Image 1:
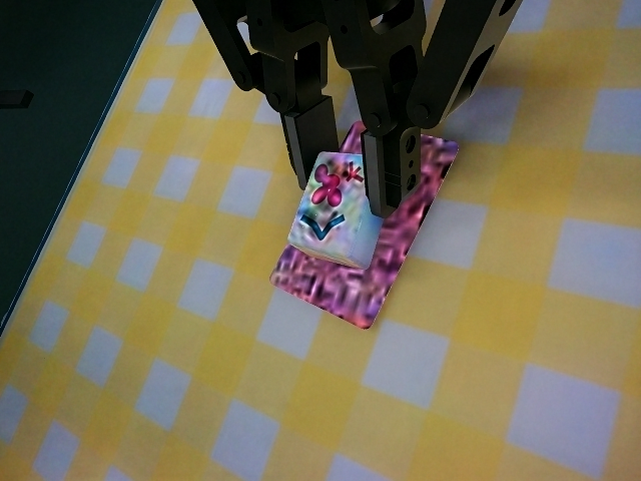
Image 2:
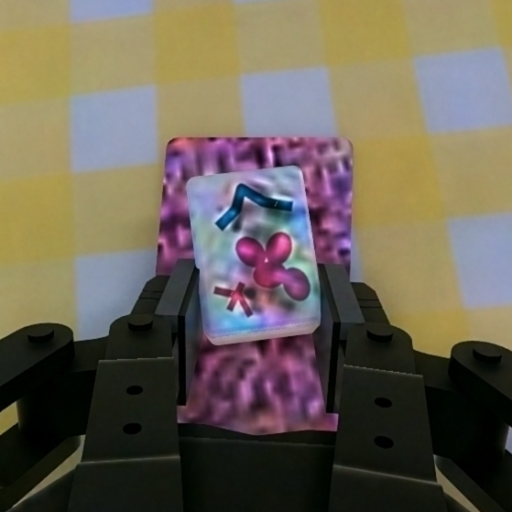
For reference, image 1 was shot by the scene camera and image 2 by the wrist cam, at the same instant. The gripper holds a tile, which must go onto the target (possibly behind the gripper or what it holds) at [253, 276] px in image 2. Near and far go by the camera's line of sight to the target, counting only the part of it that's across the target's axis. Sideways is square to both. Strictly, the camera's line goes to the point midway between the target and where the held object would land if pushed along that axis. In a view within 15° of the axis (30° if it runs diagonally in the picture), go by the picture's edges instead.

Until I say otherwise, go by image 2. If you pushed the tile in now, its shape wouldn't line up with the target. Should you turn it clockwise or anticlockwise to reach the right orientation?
Turn it clockwise.

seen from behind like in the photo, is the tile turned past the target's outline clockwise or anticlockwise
anticlockwise

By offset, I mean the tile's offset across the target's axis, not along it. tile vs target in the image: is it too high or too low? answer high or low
high

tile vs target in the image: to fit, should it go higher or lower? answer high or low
low

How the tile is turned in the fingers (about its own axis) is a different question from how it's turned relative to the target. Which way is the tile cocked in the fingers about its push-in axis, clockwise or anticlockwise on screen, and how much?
anticlockwise, 9°

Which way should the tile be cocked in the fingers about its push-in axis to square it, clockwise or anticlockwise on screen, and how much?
clockwise, 9°
